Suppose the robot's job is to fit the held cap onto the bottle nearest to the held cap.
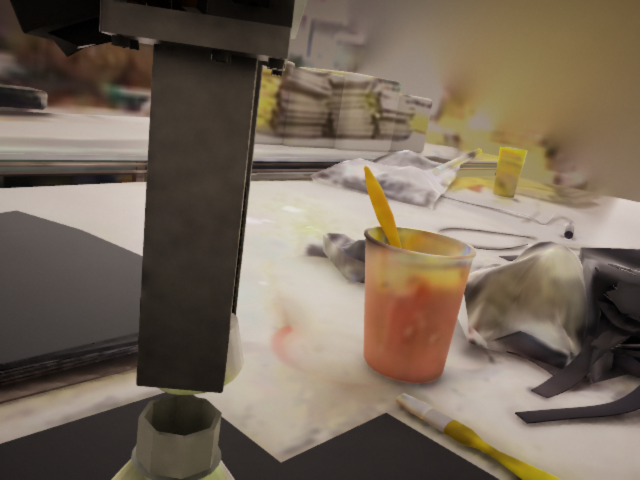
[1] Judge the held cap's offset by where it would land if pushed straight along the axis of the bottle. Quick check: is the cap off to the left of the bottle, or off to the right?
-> It's off to the right.
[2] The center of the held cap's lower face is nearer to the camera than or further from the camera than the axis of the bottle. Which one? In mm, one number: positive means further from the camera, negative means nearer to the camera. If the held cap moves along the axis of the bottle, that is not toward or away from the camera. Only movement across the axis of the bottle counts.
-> 13.9
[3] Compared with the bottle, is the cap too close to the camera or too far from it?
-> Too far
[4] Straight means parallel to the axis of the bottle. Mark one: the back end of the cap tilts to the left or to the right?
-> left
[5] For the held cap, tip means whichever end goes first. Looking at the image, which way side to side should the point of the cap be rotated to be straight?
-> Left
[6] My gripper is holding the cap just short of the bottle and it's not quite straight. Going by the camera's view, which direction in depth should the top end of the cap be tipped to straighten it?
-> Toward the camera
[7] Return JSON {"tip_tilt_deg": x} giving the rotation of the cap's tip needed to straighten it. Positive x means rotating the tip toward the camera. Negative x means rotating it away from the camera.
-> {"tip_tilt_deg": -2}
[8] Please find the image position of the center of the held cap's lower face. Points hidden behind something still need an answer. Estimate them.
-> (198, 373)
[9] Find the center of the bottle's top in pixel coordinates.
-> (181, 415)
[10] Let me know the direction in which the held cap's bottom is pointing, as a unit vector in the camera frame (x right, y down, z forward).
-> [0.06, 0.97, 0.24]
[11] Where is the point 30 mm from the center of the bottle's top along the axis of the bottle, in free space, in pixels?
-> (190, 319)
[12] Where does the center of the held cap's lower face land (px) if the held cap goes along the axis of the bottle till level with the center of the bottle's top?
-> (196, 391)
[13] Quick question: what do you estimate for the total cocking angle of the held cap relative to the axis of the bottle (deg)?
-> 12
